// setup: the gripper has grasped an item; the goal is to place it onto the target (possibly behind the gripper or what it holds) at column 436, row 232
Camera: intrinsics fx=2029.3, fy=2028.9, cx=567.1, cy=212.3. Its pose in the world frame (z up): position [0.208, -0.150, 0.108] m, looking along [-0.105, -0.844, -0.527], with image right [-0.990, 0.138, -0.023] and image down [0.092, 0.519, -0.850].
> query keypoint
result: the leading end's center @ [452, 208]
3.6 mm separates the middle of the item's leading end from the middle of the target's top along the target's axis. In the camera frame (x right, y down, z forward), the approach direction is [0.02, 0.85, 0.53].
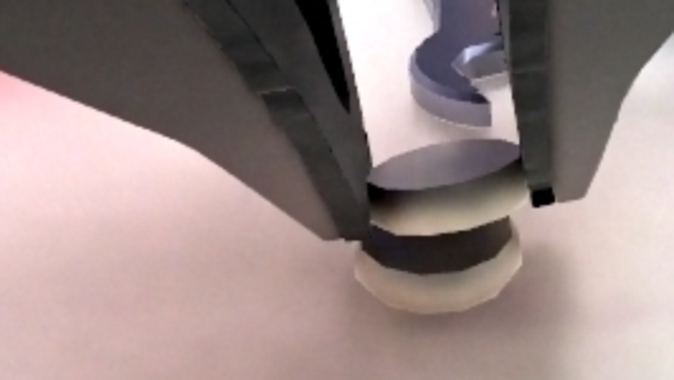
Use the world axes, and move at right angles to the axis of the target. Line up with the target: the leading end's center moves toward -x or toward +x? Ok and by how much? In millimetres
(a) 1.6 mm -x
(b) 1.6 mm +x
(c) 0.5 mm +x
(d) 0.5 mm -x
b
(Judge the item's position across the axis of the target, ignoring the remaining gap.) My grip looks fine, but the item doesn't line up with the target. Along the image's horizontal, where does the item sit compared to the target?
To the right of it.
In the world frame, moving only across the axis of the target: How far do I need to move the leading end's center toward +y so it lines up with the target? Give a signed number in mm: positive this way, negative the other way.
-1.9
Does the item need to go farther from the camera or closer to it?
Farther from the camera, by 1.8 mm.
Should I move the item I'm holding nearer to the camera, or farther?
I should move it farther.
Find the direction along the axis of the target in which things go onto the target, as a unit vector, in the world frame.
[0.00, 0.00, -1.00]
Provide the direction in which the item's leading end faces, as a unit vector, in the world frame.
[-0.11, 0.25, -0.96]
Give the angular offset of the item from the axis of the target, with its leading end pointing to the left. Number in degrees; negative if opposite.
-7
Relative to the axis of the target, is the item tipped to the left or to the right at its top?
left
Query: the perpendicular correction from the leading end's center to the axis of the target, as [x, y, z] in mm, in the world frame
[1.6, -1.9, 0.0]
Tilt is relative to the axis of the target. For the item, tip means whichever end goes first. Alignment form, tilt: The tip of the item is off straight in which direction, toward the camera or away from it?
The tip is off straight by 14° toward the camera.
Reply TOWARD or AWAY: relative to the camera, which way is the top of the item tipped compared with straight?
AWAY
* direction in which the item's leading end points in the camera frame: [0.16, 0.94, 0.30]
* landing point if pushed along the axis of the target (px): [454, 240]
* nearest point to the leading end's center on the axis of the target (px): [433, 200]
